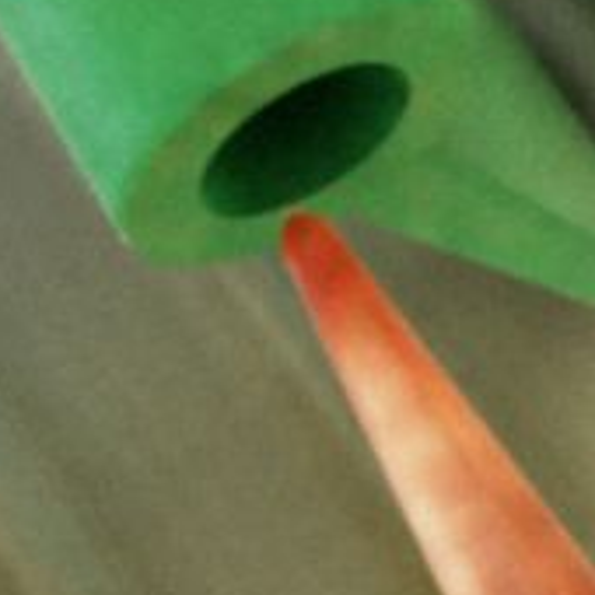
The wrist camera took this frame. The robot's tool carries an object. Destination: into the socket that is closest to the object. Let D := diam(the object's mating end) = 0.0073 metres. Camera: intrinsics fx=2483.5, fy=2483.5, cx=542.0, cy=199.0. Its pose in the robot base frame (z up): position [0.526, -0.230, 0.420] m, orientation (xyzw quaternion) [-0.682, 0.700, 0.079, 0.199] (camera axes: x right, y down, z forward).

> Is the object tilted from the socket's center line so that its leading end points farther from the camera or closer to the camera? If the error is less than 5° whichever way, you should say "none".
Farther
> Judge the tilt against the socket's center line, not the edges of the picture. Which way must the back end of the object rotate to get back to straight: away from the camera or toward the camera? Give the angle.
Away from the camera, 22°
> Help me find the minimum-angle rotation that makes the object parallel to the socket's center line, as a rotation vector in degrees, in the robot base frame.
[12, -17, -7]
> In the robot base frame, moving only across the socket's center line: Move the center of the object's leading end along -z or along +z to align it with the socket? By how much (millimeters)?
0.9 mm +z
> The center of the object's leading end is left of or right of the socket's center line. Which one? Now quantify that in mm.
2.6 mm left
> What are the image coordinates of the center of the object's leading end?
(284, 203)
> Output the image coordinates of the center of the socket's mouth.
(306, 141)
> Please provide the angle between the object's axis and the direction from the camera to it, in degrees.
44
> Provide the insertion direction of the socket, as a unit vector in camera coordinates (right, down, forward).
[-0.52, -0.77, 0.36]
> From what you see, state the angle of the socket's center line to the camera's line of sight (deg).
65
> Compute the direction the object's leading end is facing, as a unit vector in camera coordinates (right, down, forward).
[-0.44, -0.59, 0.68]
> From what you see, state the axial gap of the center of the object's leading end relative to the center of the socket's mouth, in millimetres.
1.4
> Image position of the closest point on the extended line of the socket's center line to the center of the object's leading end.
(320, 163)
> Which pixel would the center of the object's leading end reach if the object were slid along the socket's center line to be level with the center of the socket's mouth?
(270, 181)
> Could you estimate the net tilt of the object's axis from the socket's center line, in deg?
22
